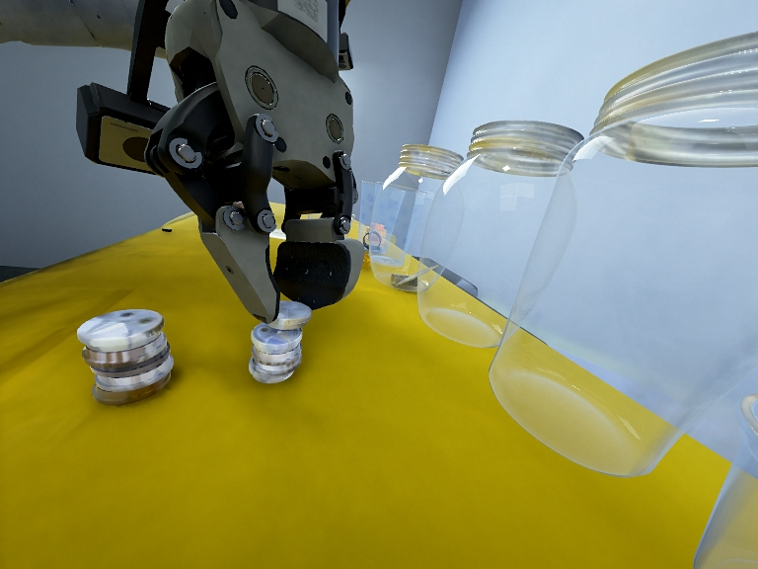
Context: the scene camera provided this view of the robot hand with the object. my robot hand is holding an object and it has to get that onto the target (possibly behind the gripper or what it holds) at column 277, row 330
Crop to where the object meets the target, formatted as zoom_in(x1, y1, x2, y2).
zoom_in(220, 240, 340, 360)
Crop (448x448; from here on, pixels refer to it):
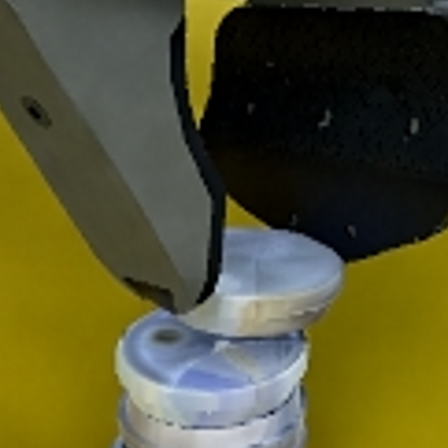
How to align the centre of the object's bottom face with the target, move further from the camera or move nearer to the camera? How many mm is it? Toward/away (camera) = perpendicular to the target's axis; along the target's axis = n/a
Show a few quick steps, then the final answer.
Lower end at [250, 299], target at [217, 339]
Gap along the axis ≈ 4.9 mm
Pushed straight on, it lands at [248, 328]
Its miss has a component of 11.9 px further from the camera
Scale that way ≈ 3.63 px/mm
Offset = 11.9 / 3.63 = 3.3 mm
Final answer: nearer, 3.3 mm
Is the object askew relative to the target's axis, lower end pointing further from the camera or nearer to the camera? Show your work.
If it were straight, the object would be seen about 60° from end-on
It's seen about 64° from end-on
Its back end leans 64 - 60 = 4° further from the camera, so its lower end points nearer to the camera
Final answer: nearer
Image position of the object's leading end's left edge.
[164, 297]
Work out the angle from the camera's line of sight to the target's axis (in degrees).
58°
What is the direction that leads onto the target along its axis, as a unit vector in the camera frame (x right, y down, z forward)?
[-0.20, 0.92, 0.33]
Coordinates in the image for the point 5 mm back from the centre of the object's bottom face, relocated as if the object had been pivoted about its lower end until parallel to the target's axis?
[253, 269]
